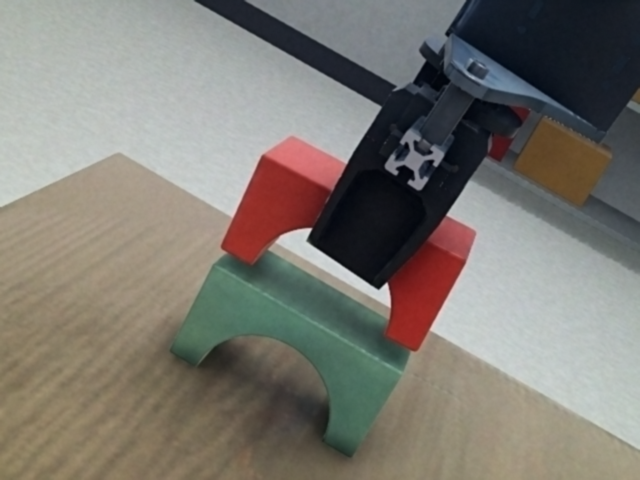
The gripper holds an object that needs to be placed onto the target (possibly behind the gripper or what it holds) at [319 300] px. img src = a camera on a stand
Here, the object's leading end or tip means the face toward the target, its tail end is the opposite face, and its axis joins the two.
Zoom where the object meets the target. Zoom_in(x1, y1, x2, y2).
zoom_in(140, 110, 490, 460)
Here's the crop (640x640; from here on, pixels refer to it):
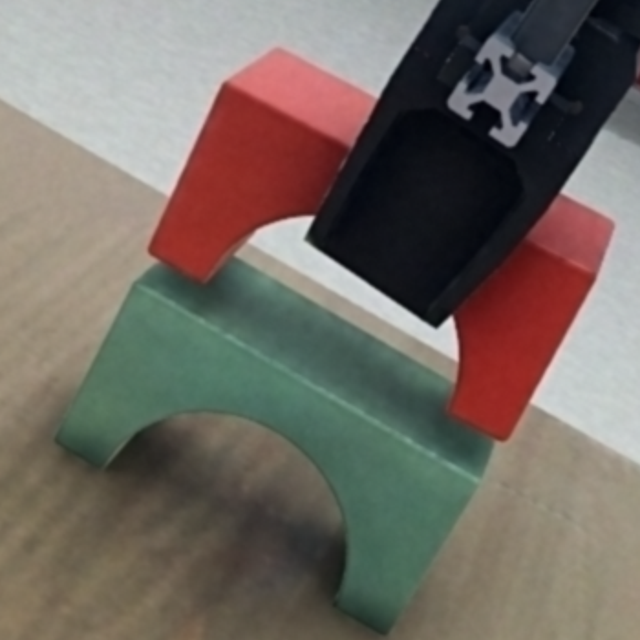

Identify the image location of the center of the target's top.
[328, 348]

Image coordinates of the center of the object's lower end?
[345, 318]

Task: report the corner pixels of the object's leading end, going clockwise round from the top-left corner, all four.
[143, 254], [201, 204], [532, 378], [505, 446]

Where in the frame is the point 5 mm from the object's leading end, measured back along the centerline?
[358, 291]

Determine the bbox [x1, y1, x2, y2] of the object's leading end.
[143, 204, 532, 446]

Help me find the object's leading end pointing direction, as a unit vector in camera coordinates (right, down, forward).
[-0.41, 0.85, 0.34]

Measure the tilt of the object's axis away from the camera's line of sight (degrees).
68

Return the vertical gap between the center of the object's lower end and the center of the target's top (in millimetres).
5.7

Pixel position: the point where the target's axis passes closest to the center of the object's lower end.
[345, 318]

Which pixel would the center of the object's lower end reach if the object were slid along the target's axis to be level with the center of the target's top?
[328, 348]

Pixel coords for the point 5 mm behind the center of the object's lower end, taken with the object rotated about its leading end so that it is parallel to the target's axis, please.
[360, 292]

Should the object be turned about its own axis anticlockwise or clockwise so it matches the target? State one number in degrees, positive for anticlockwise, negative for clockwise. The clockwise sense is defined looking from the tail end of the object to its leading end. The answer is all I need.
0

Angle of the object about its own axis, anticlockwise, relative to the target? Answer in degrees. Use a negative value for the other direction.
0

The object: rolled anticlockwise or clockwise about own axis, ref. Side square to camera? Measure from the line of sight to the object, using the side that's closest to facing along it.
clockwise

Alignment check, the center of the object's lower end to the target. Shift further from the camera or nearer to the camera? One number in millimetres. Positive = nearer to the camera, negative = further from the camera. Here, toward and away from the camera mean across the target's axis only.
-0.1

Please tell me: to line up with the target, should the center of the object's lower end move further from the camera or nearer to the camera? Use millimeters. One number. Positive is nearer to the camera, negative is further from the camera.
-0.1

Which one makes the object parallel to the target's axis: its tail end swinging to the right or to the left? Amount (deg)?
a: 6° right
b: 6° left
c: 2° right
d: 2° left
c
